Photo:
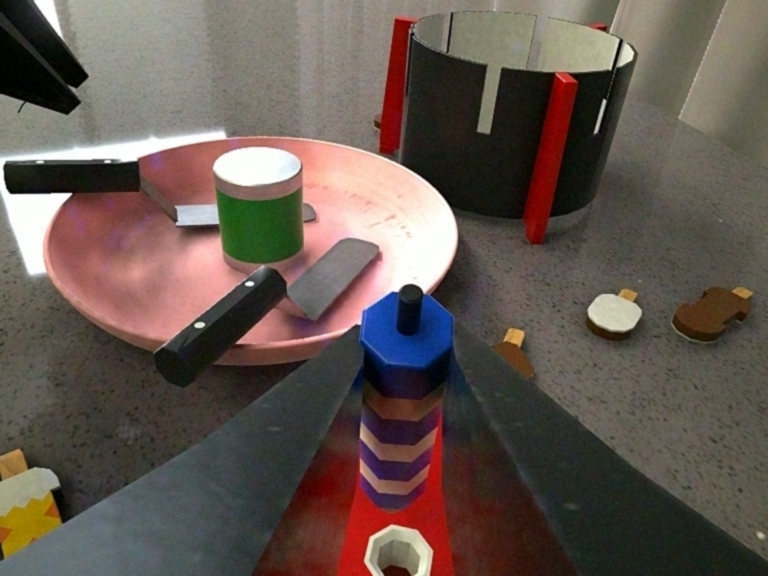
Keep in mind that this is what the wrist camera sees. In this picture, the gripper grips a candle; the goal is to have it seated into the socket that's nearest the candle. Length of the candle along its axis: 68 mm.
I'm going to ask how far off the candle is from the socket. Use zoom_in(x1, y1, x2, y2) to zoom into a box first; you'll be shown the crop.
zoom_in(230, 306, 500, 576)
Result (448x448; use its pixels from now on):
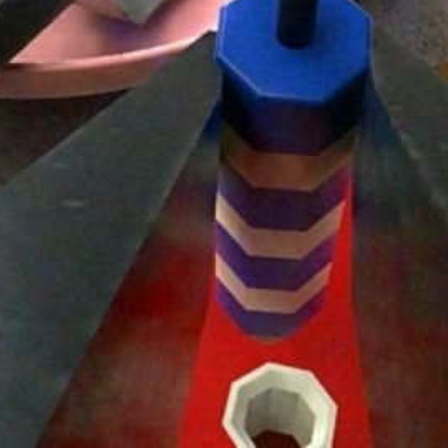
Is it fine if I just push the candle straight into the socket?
Not yet. Tilt the candle's tail end 15 degrees away from the camera, pivoting on its leading end. Move the candle 3.3 mm right and 3.8 mm toward the camera. Then guide it straight in.
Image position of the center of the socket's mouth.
(280, 415)
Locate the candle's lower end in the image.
(266, 320)
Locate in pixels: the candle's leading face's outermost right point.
(292, 324)
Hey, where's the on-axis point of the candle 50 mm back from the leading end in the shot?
(287, 108)
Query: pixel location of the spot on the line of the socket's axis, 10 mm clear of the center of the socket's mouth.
(286, 370)
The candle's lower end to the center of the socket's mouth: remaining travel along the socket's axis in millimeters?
14.1 mm
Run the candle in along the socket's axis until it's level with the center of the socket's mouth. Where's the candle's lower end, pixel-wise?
(259, 384)
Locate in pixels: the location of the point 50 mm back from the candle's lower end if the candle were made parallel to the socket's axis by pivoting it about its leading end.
(303, 2)
